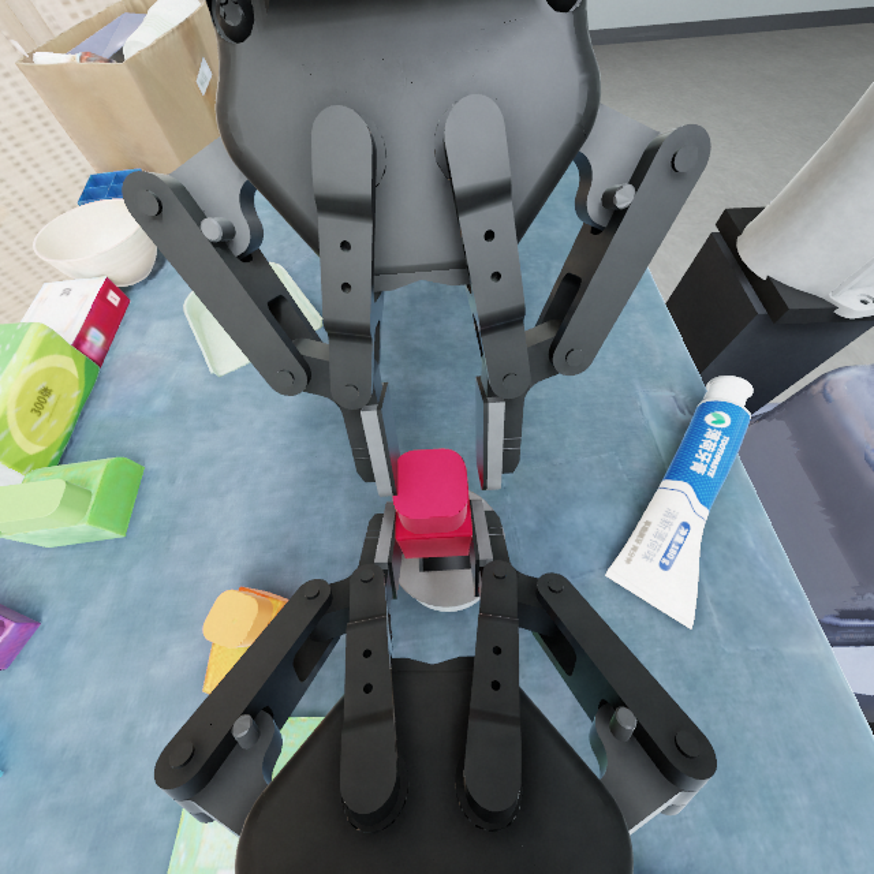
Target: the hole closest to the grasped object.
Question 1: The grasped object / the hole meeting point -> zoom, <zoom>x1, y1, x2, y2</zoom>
<zoom>360, 450, 510, 600</zoom>
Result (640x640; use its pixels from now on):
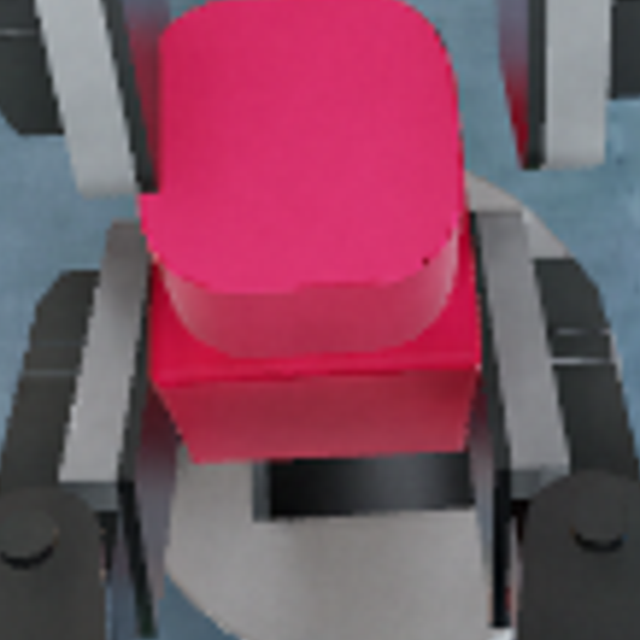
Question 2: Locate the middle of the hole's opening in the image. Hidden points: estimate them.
[366, 390]
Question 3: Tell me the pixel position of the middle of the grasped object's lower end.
[323, 322]
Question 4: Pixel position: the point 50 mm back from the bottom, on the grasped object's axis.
[302, 166]
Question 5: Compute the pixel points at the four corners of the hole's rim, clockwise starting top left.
[245, 282], [472, 267], [495, 506], [252, 522]
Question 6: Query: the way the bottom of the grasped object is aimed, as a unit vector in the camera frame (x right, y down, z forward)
[0.04, 0.50, 0.87]
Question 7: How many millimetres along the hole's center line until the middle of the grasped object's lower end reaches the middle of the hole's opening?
Hard to tell from nearly end-on: about 27 to 52 mm. A look from the side would settle it.
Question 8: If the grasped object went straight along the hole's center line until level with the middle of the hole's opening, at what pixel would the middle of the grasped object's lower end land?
[339, 406]
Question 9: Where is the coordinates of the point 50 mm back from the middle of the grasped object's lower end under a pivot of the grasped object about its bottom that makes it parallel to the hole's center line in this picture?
[297, 182]
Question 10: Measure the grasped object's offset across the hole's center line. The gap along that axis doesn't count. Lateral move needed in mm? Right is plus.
4.0 mm
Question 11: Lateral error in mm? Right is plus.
-4.0 mm
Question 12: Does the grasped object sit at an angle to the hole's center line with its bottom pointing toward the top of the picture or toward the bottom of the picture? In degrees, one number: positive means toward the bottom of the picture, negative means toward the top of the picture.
2
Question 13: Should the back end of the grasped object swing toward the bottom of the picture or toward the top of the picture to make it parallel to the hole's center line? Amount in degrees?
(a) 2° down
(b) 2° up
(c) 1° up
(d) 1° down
a
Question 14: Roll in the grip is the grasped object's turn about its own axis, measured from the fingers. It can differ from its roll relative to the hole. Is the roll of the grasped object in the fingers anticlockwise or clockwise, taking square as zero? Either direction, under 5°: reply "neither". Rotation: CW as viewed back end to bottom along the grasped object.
neither
